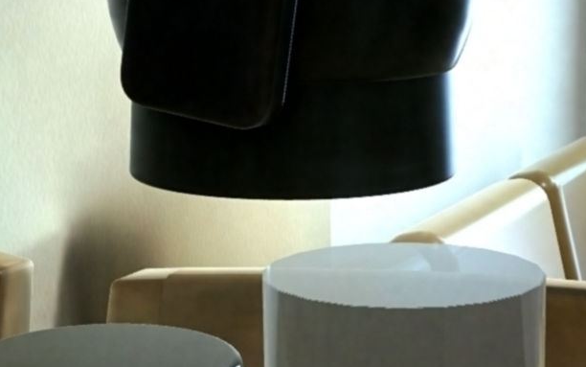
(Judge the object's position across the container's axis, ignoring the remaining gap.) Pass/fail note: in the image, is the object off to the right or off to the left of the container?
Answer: Off to the left
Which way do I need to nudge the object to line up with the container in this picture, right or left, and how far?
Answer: Right, 16.1 mm
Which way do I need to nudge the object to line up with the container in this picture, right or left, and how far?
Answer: Right, 16.1 mm
